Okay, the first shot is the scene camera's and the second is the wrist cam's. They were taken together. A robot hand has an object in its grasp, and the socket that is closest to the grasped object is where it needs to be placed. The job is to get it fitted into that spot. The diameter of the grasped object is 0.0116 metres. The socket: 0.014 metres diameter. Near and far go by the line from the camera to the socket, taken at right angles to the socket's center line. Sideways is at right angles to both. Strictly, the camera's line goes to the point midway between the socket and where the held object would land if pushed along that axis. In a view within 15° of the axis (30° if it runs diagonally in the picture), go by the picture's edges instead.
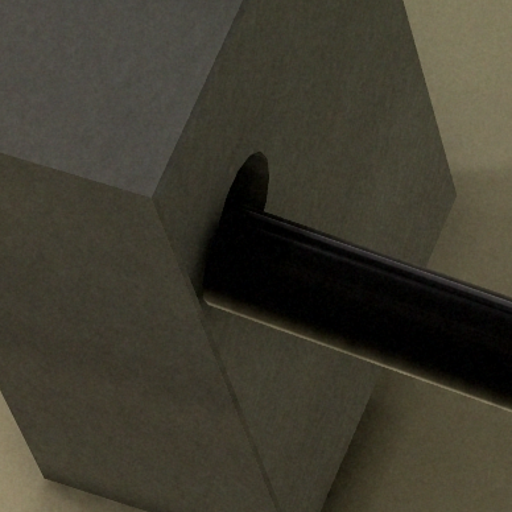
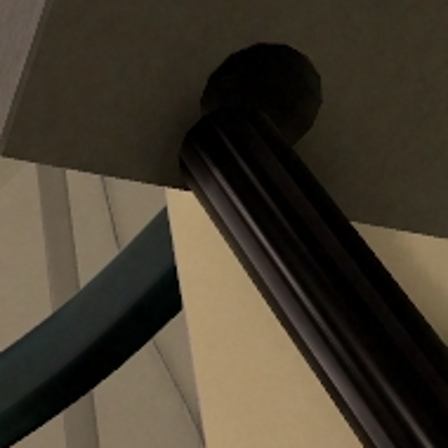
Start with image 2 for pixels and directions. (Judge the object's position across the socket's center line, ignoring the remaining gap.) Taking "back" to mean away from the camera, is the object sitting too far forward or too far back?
too far back
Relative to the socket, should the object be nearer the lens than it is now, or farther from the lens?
Nearer
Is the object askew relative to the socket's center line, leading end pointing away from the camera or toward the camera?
toward
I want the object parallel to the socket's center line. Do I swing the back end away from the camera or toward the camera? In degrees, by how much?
2.8° toward
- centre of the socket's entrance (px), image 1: [243, 212]
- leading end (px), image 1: [225, 254]
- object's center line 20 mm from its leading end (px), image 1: [393, 313]
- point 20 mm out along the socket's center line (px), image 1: [410, 262]
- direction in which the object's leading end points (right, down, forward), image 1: [-0.91, -0.31, 0.29]
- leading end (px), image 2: [229, 152]
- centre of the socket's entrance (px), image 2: [262, 101]
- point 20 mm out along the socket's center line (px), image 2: [332, 190]
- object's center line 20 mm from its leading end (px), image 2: [300, 250]
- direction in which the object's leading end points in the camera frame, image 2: [-0.50, -0.57, 0.65]
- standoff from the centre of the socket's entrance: 1 mm
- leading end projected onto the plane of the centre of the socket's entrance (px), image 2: [226, 148]
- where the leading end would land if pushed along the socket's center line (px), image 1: [218, 252]
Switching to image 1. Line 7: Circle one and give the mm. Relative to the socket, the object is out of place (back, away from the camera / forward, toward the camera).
Forward, toward the camera, 4 mm
